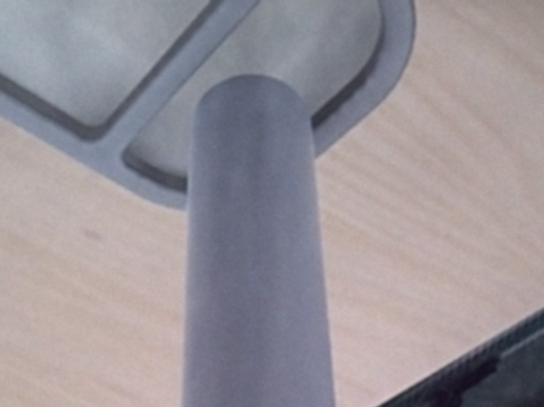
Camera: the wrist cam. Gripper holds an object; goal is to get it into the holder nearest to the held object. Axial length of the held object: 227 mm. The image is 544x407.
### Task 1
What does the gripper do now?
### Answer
Move the object 1.6 mm to the right and 2.0 mm toward the viewer. Then push it straight in.
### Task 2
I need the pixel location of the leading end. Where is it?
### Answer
(250, 121)
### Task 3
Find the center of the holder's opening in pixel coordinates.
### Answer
(258, 101)
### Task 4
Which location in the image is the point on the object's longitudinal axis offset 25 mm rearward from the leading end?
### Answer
(252, 204)
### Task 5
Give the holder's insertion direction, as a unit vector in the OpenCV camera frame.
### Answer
[0.02, -0.81, 0.58]
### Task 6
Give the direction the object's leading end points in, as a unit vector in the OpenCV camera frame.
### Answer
[0.00, -0.80, 0.59]
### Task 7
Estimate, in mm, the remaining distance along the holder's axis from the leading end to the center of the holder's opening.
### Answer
3.9 mm
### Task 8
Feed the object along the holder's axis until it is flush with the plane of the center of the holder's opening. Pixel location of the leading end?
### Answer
(250, 109)
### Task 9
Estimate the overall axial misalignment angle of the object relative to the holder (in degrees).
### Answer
1.5
